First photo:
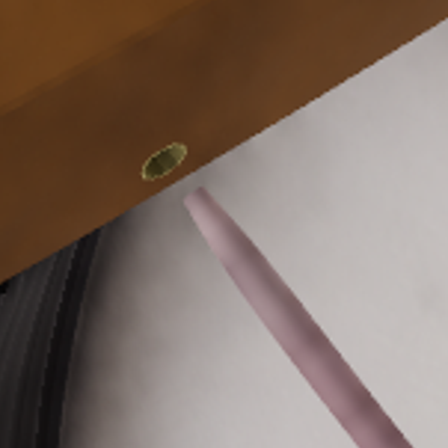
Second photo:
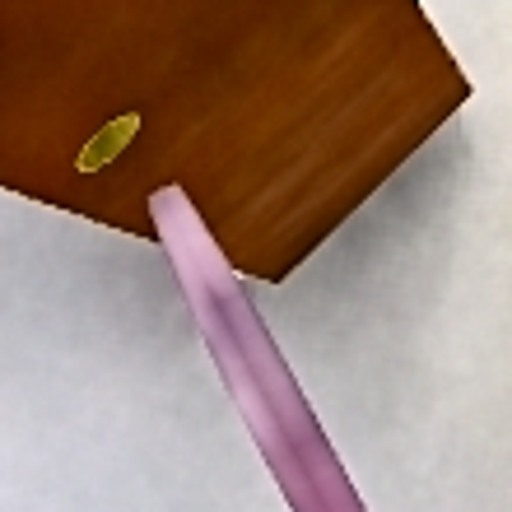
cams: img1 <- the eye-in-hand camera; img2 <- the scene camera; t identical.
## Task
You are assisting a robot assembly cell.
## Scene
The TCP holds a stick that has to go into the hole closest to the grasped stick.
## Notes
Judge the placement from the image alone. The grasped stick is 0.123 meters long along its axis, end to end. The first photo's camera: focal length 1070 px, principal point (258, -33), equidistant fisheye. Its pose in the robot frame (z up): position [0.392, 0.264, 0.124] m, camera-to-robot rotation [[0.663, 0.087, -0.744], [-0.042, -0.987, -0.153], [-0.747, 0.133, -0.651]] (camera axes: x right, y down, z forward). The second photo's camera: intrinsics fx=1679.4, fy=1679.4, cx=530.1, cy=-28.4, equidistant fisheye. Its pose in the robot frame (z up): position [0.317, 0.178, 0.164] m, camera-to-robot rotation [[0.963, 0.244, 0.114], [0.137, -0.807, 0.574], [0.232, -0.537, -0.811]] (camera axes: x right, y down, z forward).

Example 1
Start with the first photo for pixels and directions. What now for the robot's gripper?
Tilt the stick's tail end 16 degrees closer to the camera, pivoting on its leading end. Shift the stick 1 mm left. Then guide it straight in.
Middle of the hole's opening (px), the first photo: (163, 161)
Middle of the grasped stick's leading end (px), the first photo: (192, 193)
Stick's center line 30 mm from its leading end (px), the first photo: (370, 428)
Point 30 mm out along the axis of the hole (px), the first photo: (333, 392)
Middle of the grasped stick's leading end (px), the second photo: (162, 192)
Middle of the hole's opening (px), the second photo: (108, 143)
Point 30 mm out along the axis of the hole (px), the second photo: (416, 475)
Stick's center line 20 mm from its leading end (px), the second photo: (303, 462)
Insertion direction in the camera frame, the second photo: [-0.70, -0.67, 0.24]
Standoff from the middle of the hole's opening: 5 mm
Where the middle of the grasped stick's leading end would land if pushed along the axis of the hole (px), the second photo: (114, 140)
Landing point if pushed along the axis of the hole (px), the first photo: (167, 157)
